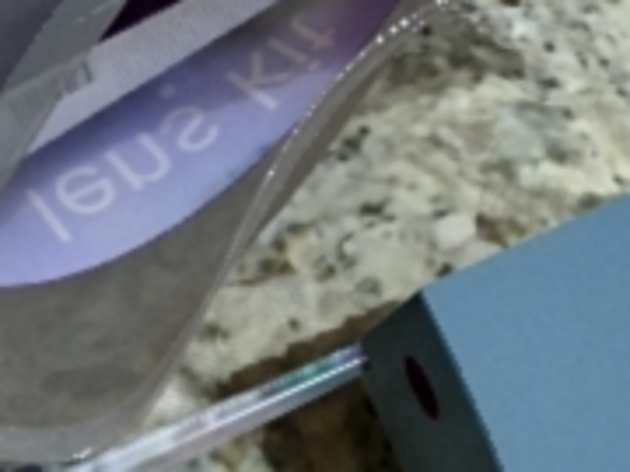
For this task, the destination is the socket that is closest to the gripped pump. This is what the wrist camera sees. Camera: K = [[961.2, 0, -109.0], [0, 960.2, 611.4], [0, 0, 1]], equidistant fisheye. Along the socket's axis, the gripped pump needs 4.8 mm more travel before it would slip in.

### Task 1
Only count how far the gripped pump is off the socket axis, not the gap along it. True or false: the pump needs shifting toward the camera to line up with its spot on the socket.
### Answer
True

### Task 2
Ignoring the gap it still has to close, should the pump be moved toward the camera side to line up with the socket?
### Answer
Yes

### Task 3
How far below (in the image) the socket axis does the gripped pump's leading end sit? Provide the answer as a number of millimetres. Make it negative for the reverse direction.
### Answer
-8.0

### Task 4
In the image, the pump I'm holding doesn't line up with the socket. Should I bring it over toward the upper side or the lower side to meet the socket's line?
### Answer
lower

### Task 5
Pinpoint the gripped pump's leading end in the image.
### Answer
[368, 354]

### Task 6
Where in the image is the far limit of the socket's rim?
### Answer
[413, 390]

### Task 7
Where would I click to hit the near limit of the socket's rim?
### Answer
[430, 384]

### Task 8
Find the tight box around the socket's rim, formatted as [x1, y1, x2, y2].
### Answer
[404, 355, 438, 419]

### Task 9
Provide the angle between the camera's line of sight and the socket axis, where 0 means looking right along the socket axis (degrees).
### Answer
74.2

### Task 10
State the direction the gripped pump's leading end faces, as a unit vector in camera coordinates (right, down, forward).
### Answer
[0.86, -0.41, -0.30]

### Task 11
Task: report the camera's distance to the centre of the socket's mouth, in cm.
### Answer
15.5 cm

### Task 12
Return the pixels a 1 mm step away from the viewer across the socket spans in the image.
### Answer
1.7

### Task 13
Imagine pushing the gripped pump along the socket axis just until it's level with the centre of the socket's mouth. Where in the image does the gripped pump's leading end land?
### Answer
[394, 342]

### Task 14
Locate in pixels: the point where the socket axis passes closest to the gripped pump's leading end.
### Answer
[395, 399]

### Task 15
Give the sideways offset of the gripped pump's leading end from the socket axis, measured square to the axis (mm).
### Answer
8.7

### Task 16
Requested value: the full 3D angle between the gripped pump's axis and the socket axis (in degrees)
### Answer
1.1
